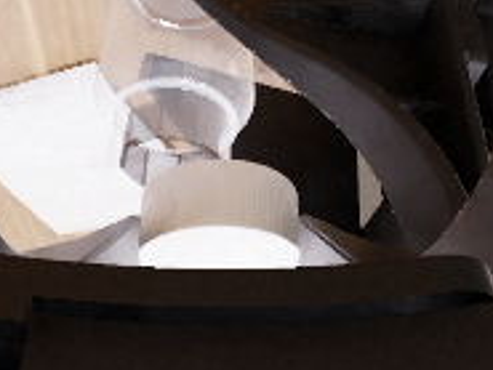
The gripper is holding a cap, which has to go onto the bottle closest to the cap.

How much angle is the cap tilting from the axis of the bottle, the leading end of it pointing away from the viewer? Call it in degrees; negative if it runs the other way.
-2
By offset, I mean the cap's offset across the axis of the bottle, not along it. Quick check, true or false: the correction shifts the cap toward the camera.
False
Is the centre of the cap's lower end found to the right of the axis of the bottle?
yes
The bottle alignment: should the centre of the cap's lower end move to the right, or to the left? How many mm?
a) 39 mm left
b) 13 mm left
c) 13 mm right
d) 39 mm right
b
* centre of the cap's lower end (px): [219, 201]
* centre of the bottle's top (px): [167, 165]
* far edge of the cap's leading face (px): [215, 236]
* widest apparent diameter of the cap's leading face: 155 px
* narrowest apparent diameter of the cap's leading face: 78 px
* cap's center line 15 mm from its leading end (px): [219, 254]
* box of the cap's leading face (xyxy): [141, 158, 296, 236]
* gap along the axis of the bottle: 14 mm
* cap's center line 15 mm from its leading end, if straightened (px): [218, 253]
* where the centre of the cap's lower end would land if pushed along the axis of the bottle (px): [220, 155]
